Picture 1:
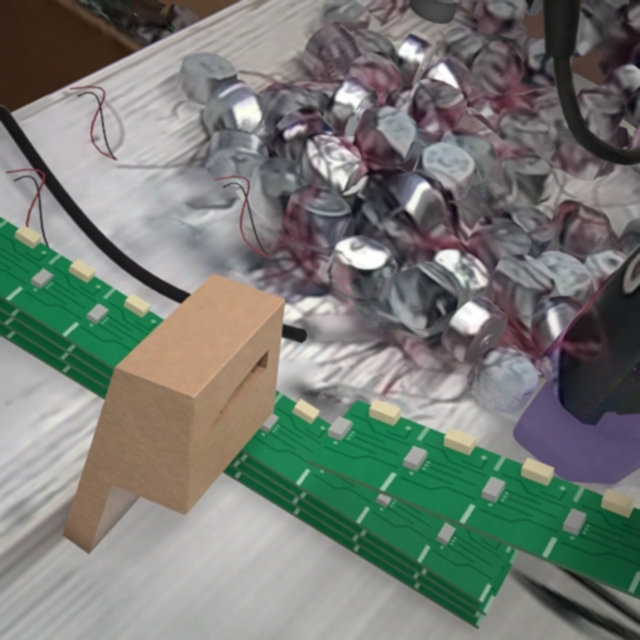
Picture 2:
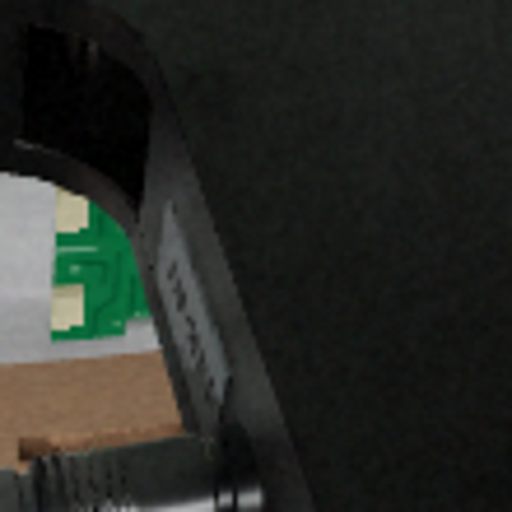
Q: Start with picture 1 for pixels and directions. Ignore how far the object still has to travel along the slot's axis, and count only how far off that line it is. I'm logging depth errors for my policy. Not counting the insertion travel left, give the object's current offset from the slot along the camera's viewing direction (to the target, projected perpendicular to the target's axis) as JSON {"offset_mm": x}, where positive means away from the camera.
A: {"offset_mm": -4.2}

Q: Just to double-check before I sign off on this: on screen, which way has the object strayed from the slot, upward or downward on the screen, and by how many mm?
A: Downward, 0.8 mm

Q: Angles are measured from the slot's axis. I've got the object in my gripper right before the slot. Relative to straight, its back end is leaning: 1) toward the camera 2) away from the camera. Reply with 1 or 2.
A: 1

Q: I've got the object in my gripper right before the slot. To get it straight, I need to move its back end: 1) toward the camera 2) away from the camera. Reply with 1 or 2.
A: 2
